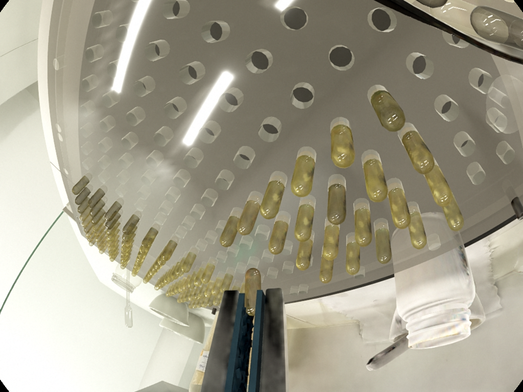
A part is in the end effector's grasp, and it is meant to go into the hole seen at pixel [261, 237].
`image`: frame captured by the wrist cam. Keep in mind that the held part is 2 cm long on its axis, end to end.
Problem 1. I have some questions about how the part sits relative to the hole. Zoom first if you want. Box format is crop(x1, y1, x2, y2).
crop(190, 160, 350, 320)
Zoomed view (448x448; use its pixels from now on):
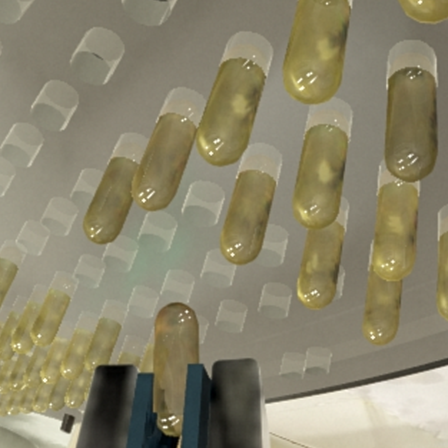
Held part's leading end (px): (176, 304)
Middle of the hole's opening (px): (199, 216)
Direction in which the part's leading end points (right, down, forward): [-0.02, -0.71, 0.71]
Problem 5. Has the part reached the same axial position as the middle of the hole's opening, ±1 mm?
No
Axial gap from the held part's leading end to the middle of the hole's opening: 21.0 mm
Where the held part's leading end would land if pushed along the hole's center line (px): (212, 190)
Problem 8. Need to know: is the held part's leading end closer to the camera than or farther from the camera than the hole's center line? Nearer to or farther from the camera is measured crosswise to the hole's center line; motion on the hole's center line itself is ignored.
Closer
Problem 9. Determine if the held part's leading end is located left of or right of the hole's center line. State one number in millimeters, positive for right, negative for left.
0.8
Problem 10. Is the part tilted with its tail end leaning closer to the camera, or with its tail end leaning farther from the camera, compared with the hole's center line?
Closer
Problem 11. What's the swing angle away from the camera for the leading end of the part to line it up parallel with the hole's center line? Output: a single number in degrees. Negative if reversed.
-2.8
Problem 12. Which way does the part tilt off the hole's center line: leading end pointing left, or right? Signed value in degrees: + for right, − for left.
-15.4
